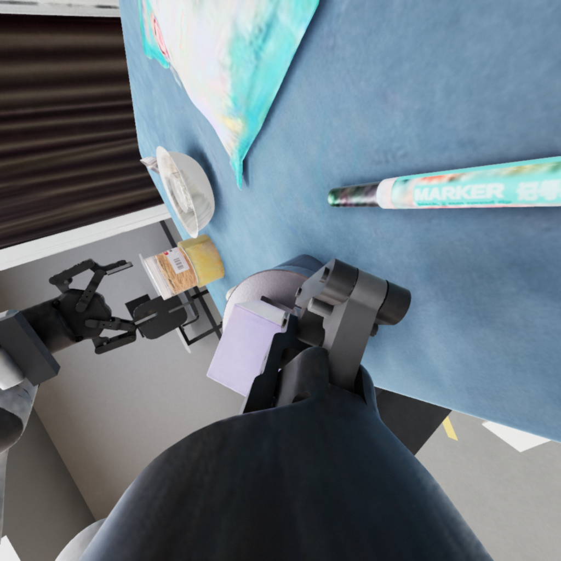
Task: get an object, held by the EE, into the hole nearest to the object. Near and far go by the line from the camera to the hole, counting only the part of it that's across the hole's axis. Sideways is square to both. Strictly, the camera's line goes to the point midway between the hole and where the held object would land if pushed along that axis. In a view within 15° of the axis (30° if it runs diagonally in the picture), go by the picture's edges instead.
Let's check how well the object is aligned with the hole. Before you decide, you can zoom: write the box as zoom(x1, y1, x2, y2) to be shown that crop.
zoom(200, 240, 360, 400)
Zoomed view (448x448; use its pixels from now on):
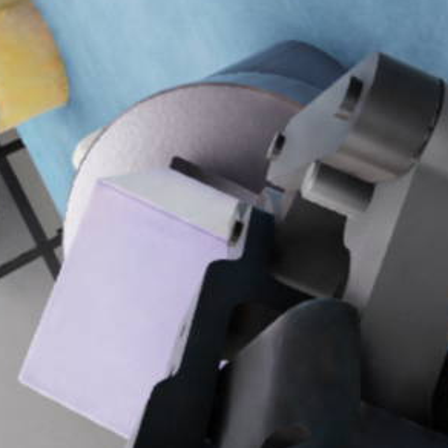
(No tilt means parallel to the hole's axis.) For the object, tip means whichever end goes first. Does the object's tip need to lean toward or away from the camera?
It needs to lean toward the camera.
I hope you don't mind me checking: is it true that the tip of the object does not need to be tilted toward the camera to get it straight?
No
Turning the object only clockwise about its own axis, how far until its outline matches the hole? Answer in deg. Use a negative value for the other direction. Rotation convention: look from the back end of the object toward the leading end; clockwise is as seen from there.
0
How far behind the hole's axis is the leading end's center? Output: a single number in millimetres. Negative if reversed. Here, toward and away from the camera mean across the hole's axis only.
0.6
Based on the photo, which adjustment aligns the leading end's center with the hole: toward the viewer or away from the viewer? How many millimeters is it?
0.6 mm toward
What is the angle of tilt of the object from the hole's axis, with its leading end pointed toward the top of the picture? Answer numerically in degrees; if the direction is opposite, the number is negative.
-1
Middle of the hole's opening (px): (221, 269)
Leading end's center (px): (208, 282)
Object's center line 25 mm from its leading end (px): (183, 302)
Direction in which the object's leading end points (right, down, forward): [0.23, 0.02, 0.97]
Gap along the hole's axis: 9.3 mm
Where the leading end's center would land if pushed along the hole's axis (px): (220, 271)
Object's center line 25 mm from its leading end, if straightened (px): (170, 317)
